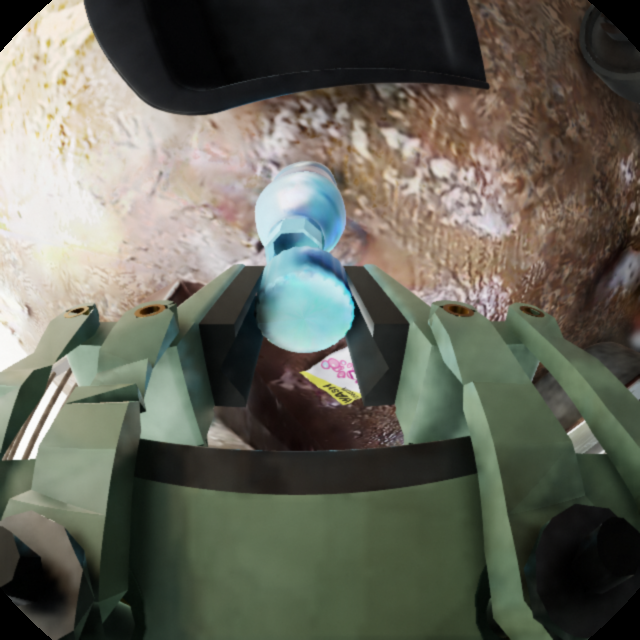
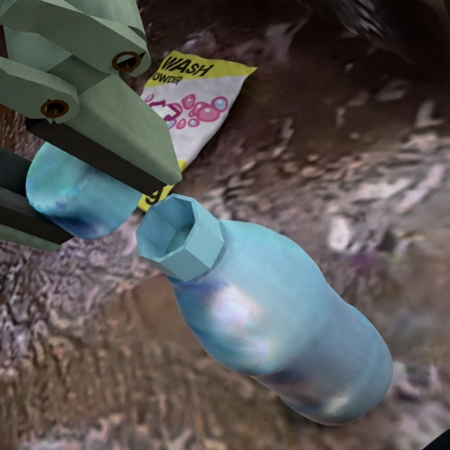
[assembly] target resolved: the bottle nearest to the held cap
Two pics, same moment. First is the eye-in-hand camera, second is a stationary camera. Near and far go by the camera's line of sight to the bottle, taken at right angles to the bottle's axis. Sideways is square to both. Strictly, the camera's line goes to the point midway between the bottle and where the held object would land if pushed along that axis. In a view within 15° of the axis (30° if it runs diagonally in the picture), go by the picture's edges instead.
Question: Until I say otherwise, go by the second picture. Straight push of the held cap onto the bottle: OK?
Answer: No. Move the held cap 4 mm up in the image and 3 mm toward the camera. Then slide it straight on.
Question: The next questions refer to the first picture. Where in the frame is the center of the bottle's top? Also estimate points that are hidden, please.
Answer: (294, 256)
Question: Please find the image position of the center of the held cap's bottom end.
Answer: (304, 285)
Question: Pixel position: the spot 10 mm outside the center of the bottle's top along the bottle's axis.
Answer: (292, 266)
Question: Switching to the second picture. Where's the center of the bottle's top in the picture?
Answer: (166, 226)
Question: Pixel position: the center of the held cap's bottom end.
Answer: (106, 195)
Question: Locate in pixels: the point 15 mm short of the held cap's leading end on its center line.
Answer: (72, 170)
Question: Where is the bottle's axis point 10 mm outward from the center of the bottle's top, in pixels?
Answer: (148, 212)
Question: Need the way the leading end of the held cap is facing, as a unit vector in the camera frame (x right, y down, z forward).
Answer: [0.52, 0.46, 0.72]
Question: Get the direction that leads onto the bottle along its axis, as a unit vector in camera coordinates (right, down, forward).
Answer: [0.50, 0.47, 0.73]
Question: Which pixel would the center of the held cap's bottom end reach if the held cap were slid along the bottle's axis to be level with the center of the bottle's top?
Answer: (153, 232)
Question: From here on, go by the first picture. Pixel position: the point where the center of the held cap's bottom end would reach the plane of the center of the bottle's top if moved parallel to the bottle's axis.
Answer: (305, 256)
